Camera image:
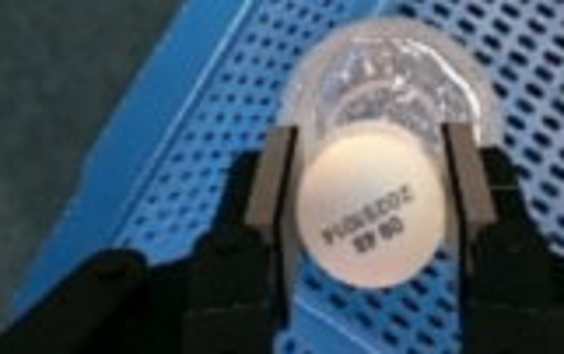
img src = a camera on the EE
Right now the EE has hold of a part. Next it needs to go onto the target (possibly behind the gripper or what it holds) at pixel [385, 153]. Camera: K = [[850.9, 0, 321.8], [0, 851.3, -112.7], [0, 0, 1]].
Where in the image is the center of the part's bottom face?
[371, 195]
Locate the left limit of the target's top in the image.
[328, 152]
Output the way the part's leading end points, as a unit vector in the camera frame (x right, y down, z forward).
[0.08, 0.17, 0.98]
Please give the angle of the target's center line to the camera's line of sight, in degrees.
8°
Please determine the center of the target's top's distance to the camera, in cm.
19.4 cm
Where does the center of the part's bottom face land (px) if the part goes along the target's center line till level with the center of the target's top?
[373, 189]
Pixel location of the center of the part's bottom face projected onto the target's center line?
[385, 158]
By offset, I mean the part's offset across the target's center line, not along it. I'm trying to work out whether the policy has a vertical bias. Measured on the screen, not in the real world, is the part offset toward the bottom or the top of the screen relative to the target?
Bottom
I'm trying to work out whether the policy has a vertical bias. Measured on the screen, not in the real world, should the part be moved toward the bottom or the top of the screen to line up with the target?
Top
